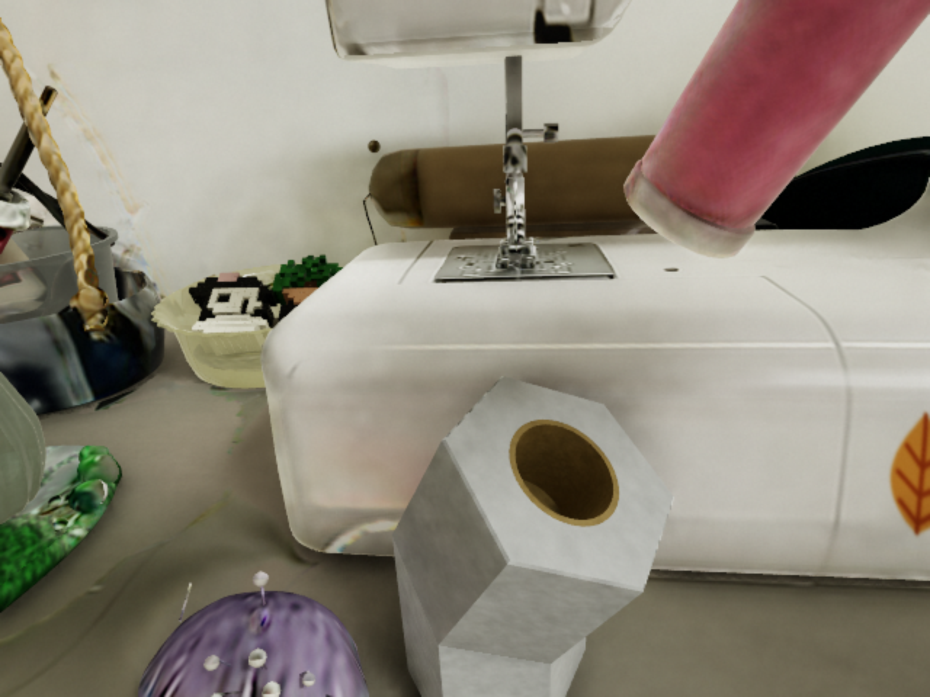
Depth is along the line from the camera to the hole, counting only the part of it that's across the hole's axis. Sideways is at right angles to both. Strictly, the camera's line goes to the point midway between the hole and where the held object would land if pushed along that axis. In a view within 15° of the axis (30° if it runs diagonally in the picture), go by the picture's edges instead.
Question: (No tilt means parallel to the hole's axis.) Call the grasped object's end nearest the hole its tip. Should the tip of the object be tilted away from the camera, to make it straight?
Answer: No

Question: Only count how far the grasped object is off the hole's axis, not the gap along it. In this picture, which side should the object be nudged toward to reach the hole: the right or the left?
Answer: It should be nudged toward the right.

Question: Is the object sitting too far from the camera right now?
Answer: Yes

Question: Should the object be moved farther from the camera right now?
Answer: No

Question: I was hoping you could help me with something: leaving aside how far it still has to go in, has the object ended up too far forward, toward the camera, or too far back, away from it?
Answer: back
